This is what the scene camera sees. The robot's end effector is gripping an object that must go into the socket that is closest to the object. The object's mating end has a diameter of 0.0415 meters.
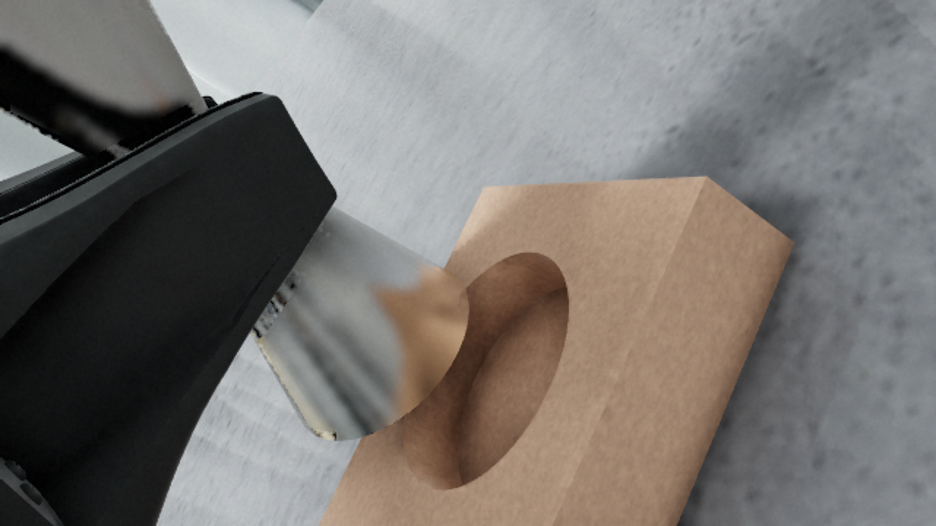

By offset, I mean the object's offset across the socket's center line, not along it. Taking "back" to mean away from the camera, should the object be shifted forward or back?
forward
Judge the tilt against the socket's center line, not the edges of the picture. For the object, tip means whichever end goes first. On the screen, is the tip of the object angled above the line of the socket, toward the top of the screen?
No
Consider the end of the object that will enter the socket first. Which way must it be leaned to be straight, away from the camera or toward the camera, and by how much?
Toward the camera, 13°
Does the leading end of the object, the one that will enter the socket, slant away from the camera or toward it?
away
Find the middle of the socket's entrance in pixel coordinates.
(479, 365)
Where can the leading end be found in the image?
(380, 348)
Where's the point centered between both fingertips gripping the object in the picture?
(271, 134)
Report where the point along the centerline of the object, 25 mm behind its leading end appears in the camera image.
(299, 270)
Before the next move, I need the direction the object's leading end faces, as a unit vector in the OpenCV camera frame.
[0.53, 0.63, 0.58]
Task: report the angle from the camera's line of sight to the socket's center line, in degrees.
61°
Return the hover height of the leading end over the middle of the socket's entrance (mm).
7 mm
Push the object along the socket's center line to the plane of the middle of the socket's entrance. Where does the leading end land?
(410, 364)
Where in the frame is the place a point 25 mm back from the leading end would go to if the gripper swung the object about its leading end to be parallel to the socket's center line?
(269, 292)
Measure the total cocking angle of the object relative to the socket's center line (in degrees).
19°
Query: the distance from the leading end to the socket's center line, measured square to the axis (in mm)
26 mm
